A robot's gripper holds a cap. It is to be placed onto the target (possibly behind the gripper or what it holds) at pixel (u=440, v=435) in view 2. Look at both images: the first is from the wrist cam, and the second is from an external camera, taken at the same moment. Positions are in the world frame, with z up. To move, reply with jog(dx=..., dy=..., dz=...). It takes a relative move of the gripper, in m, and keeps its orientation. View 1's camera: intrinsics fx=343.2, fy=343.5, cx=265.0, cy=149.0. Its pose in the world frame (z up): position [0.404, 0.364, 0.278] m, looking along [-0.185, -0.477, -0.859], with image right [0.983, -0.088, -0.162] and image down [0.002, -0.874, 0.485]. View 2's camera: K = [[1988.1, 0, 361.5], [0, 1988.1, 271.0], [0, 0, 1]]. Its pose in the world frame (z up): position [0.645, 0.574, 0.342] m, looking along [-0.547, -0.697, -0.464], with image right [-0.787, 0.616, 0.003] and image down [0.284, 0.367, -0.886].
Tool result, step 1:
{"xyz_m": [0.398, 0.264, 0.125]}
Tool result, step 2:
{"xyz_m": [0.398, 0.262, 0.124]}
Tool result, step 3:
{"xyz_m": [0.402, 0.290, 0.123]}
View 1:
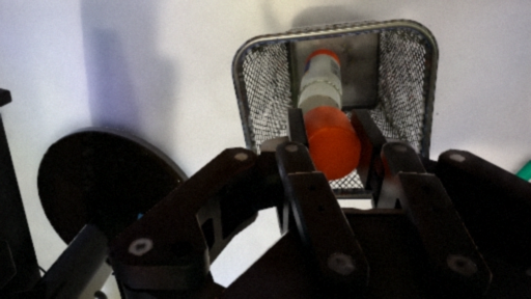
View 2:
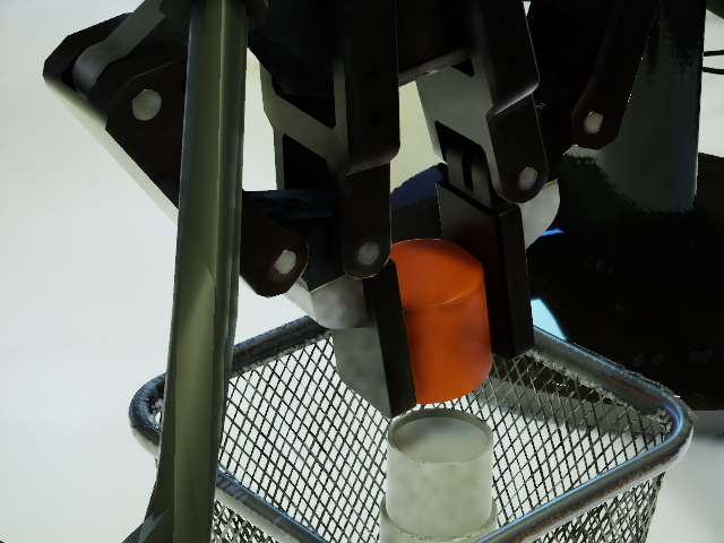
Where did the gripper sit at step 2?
[0.398, 0.262, 0.124]
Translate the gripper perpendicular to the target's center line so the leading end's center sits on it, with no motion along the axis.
jog(dx=-0.003, dy=0.001, dz=0.000)
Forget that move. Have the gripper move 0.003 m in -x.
jog(dx=-0.003, dy=0.000, dz=0.000)
